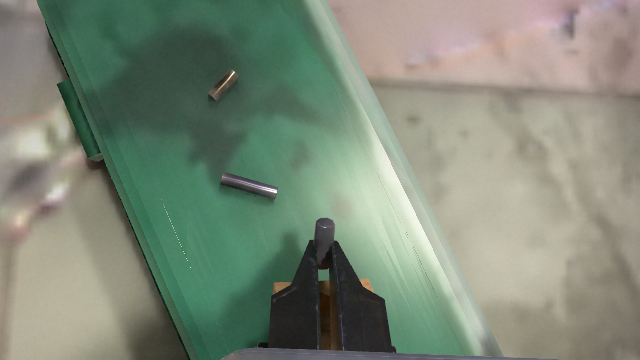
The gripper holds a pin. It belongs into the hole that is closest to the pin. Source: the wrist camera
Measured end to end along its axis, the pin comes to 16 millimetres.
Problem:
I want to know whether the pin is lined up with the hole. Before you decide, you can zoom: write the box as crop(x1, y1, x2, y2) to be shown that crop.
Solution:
crop(220, 140, 390, 310)
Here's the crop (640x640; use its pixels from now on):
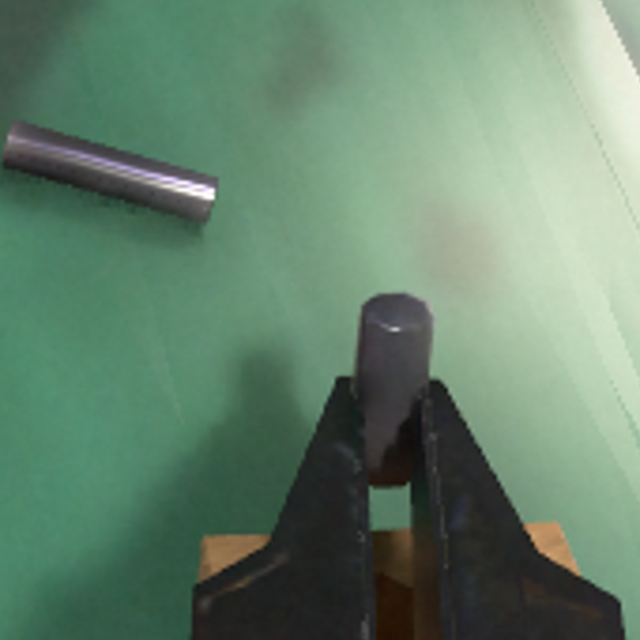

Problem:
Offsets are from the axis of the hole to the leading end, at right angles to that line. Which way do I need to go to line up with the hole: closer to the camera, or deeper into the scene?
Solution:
Closer to the camera.

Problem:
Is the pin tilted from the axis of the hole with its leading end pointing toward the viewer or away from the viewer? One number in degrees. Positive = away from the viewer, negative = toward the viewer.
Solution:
5.4

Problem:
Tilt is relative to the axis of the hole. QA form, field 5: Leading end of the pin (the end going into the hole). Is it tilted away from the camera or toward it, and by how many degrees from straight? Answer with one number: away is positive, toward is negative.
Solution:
5.4°

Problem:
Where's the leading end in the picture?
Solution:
[381, 468]

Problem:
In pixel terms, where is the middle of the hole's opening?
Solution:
[365, 614]

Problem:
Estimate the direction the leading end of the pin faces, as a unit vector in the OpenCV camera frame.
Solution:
[-0.08, 0.84, 0.53]

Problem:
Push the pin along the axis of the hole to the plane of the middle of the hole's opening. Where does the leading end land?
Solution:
[373, 553]

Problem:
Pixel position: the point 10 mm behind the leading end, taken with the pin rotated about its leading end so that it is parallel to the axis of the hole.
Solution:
[392, 361]

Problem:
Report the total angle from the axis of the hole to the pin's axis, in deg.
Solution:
5.4

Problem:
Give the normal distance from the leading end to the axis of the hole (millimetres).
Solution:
8.2
